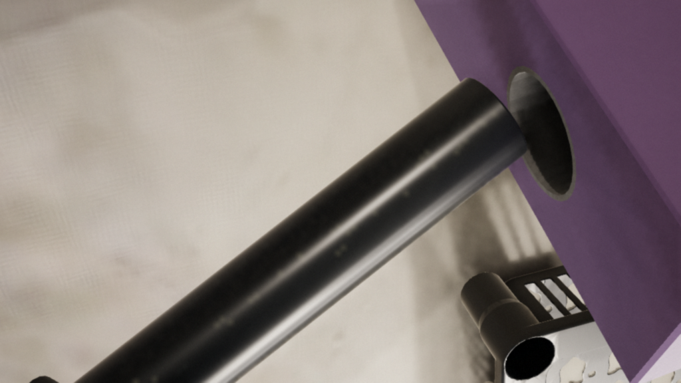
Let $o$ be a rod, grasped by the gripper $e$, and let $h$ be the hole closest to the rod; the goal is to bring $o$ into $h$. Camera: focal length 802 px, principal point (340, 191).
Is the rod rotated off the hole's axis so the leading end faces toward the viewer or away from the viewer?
Toward

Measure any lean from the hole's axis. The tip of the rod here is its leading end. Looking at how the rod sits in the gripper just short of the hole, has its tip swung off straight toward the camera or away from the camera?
Its tip has swung 3° toward the camera.

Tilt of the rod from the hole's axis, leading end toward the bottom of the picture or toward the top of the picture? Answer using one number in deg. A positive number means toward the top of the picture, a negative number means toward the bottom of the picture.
+19

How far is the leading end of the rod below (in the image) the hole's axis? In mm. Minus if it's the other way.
-5.8

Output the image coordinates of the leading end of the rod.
(495, 115)

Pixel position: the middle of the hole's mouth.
(539, 134)

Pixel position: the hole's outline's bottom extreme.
(560, 195)

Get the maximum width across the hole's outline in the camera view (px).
129 px

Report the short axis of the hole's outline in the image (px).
49 px

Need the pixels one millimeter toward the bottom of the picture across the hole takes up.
5.5

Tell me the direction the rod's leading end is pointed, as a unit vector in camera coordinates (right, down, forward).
[0.79, -0.61, 0.07]

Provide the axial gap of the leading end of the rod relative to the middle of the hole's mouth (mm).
6.4 mm

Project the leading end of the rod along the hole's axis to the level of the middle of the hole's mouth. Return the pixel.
(527, 104)

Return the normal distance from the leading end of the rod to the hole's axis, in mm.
5.8 mm
